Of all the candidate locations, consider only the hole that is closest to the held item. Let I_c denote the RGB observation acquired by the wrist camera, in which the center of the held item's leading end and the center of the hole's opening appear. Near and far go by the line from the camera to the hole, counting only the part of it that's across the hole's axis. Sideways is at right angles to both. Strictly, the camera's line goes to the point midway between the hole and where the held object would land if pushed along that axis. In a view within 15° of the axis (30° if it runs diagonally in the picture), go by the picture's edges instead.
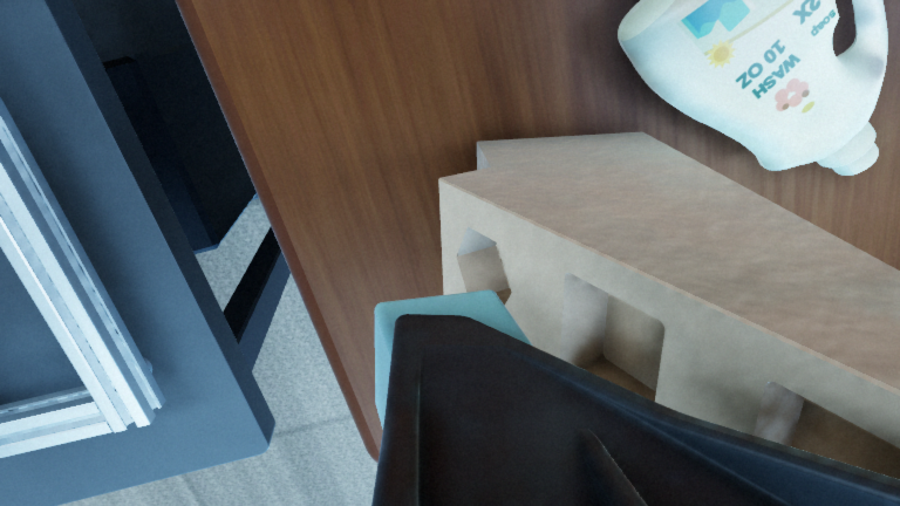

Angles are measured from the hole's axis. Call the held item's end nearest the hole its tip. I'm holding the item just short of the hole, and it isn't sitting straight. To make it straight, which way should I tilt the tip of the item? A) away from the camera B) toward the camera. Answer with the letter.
A
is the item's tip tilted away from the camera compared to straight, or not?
no
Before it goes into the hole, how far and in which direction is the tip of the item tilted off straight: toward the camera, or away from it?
7° toward the camera
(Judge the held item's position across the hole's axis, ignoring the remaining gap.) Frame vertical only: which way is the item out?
Toward the top
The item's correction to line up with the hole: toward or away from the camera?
Away
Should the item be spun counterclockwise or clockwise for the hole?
Counterclockwise
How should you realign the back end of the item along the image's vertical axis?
Tilt it down
